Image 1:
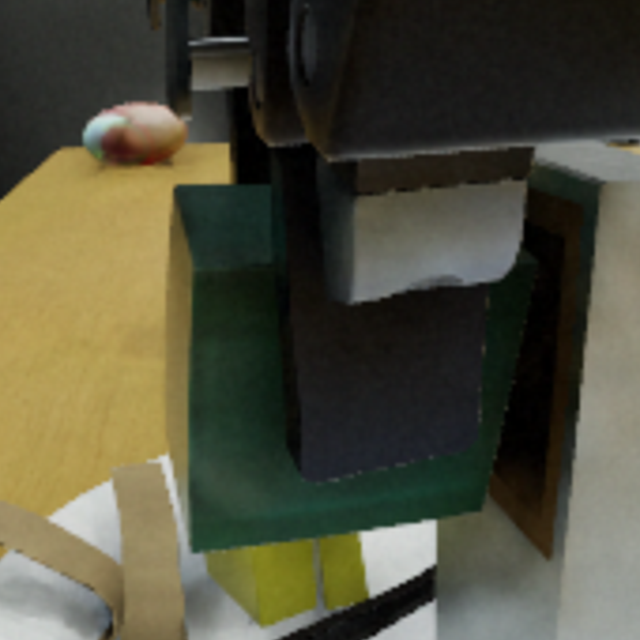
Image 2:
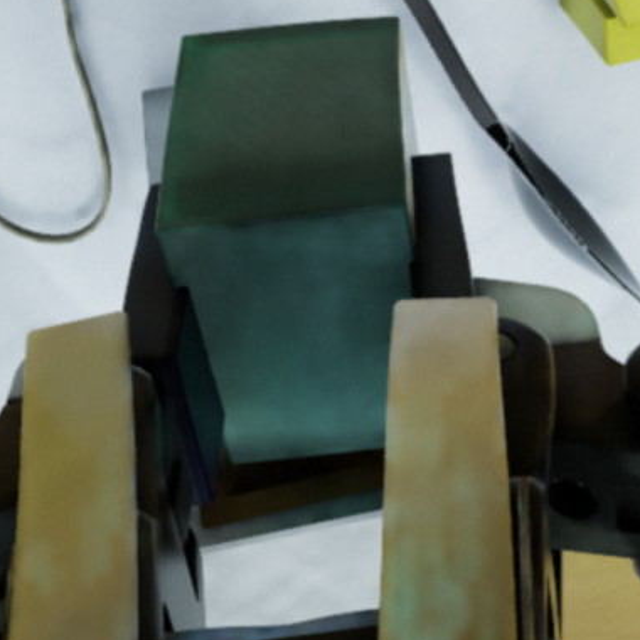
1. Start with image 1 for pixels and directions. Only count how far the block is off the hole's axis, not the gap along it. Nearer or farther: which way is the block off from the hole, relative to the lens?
Farther

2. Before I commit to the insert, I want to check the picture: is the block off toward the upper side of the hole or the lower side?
It's off toward the upper side in the picture.

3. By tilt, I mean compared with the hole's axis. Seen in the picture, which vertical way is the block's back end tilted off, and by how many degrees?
Up, 2.7°

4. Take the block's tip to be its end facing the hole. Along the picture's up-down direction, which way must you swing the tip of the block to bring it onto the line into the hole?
Upward

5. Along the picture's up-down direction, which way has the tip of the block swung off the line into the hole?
Downward

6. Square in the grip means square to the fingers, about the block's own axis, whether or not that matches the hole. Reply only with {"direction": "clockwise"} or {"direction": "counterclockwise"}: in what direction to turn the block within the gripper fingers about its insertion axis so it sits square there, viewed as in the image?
{"direction": "counterclockwise"}

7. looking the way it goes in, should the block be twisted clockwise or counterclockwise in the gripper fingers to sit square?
counterclockwise

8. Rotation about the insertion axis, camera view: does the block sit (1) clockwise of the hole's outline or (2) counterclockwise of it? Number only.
1

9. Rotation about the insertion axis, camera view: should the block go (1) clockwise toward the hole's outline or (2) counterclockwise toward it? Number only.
2

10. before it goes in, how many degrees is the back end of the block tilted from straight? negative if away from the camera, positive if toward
+3.0°

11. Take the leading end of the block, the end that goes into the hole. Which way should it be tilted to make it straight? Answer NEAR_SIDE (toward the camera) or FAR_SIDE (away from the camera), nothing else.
NEAR_SIDE

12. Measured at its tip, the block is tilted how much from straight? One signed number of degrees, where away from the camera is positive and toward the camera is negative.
+3.0°
